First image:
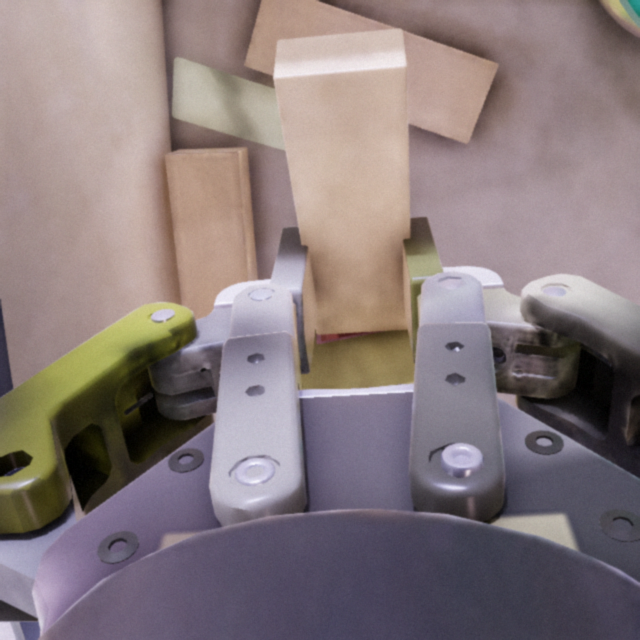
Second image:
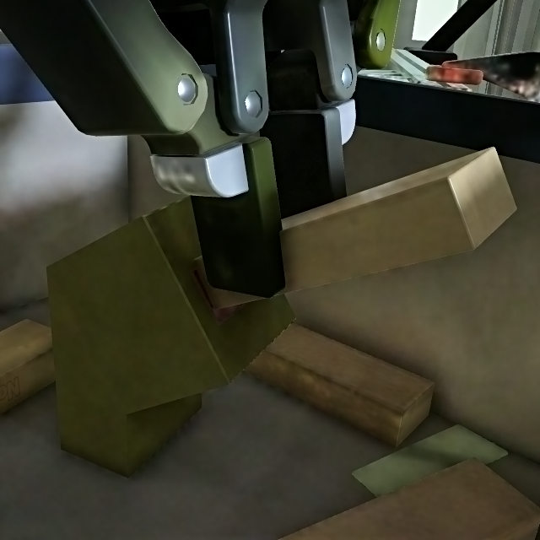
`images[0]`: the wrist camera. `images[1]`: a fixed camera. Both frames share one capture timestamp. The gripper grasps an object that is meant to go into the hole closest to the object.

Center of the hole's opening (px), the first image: (365, 310)
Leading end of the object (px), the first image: (363, 312)
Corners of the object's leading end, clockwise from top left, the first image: (317, 295), (408, 289), (412, 330), (316, 335)
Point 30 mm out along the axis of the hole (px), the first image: (334, 236)
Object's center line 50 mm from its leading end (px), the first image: (349, 159)
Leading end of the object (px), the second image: (233, 268)
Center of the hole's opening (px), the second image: (230, 280)
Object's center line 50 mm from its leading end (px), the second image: (380, 225)
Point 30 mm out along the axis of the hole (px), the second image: (317, 244)
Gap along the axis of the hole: 2.8 mm
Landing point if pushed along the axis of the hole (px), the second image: (225, 271)
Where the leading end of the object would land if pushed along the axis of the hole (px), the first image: (366, 318)
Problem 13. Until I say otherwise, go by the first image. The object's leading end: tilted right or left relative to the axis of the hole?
Left
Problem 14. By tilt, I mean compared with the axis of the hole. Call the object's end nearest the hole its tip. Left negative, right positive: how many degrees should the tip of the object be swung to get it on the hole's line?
12°
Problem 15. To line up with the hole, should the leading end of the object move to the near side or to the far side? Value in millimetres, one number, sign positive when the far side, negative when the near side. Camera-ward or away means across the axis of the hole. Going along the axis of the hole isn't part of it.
2.7
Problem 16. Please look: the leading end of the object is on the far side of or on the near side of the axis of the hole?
Near side
